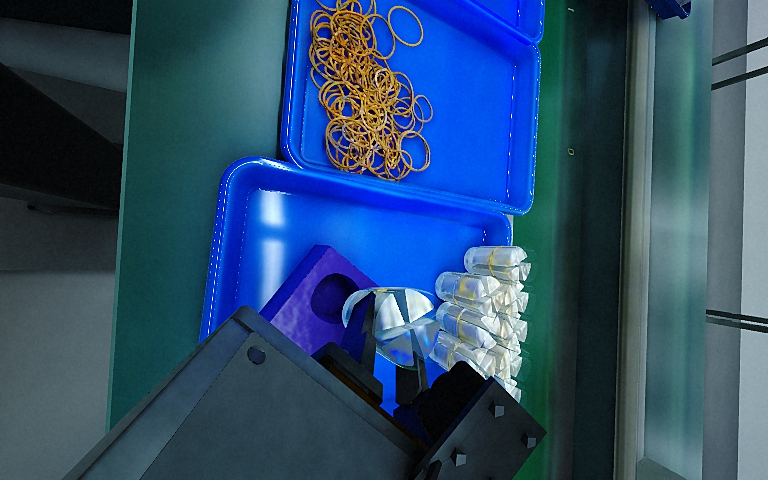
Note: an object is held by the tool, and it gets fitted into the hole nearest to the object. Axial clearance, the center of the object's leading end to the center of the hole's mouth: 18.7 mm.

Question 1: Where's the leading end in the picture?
x=363, y=313
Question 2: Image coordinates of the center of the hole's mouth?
x=336, y=298
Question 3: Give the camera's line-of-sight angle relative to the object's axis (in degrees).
23
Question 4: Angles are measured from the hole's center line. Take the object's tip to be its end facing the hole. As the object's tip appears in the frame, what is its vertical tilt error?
Tip tilted down
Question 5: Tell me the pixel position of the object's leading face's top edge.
x=362, y=289
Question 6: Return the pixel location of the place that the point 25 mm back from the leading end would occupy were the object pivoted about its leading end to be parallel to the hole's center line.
x=377, y=321
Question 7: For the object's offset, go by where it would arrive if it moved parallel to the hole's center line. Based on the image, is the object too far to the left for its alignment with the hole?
No
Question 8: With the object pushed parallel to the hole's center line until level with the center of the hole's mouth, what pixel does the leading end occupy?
x=355, y=307
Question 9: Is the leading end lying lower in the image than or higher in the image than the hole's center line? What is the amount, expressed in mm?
9 mm lower
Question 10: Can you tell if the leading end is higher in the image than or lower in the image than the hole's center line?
lower
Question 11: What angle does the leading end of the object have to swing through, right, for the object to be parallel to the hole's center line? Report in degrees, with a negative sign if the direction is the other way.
-1
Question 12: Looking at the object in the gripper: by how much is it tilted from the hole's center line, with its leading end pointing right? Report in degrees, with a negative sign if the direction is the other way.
+1
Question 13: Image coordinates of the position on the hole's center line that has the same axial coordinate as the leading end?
x=343, y=303
